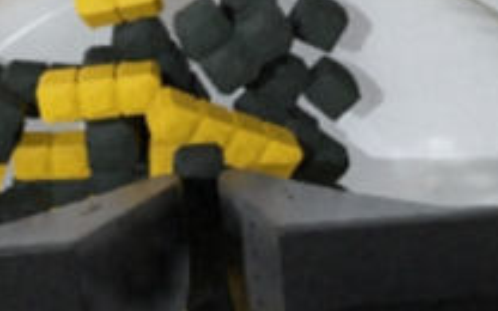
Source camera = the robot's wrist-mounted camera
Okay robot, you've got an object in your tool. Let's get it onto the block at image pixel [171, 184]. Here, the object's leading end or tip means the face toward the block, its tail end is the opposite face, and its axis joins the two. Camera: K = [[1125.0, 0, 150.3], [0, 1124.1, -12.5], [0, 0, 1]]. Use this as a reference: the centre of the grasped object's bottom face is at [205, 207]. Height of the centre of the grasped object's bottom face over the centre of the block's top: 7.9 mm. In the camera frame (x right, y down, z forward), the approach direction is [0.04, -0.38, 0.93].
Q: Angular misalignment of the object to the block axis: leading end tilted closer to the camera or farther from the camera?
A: Farther
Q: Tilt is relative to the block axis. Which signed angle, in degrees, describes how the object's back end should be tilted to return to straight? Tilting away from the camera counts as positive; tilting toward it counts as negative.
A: +10°
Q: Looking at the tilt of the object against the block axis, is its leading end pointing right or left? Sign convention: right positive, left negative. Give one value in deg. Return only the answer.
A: +1
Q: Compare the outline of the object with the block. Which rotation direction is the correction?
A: Clockwise
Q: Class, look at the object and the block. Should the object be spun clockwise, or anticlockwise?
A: clockwise
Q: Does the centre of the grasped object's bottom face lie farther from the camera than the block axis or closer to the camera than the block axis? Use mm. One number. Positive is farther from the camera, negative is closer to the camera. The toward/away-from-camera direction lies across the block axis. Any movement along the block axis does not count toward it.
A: -0.5
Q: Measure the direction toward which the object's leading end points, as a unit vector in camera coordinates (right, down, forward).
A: [0.05, -0.21, 0.98]
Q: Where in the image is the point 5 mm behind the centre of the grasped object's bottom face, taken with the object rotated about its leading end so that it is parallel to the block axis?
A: [205, 223]
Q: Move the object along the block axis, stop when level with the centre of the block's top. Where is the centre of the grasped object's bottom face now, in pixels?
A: [205, 182]
